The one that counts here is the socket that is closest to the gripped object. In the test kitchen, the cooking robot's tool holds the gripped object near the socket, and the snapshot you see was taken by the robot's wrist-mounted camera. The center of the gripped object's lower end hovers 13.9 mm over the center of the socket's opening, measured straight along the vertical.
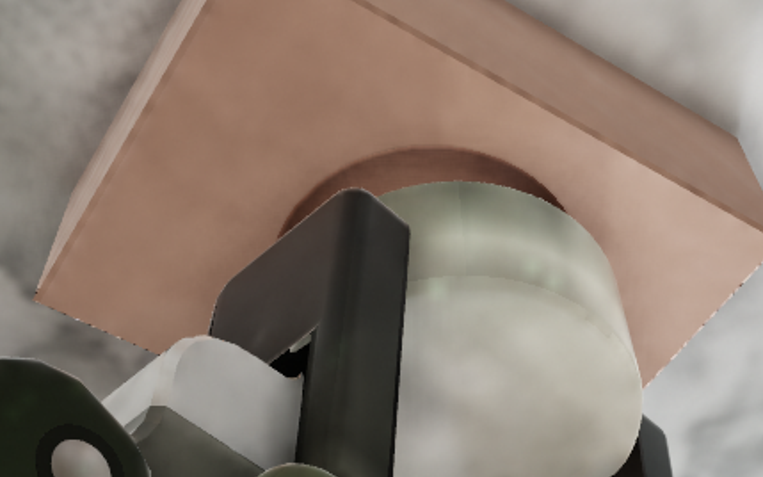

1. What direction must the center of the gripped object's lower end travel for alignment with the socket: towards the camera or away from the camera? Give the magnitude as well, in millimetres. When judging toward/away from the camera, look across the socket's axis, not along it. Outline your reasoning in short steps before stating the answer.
Leading end at (450, 321), socket at (427, 280)
Gap along the axis ≈ 13.9 mm
Pushed straight in, it lands at (444, 249)
Its miss has a component of 30.2 px towards the camera
Scale that way ≈ 6.86 px/mm
Offset = 30.2 / 6.86 = 4.4 mm
Answer: away, 4.4 mm

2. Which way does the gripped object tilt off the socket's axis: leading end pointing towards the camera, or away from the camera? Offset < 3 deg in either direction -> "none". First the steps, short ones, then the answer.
Leading end at (450, 321)
10 mm back along its center line: (456, 383)
If it were straight, that would be at (456, 382)
The difference has a component of 1.5 px away from the camera
At about 7.47 px/mm, that's 1.5 / 7.47 = 0.2 mm
Its rear end leans asin(0.2 / 10) = 1° that way, so its leading end points towards the camera
Answer: none
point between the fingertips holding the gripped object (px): (449, 354)
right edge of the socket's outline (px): (583, 269)
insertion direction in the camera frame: [-0.04, -0.55, 0.83]
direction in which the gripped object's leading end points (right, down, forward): [-0.04, -0.57, 0.82]
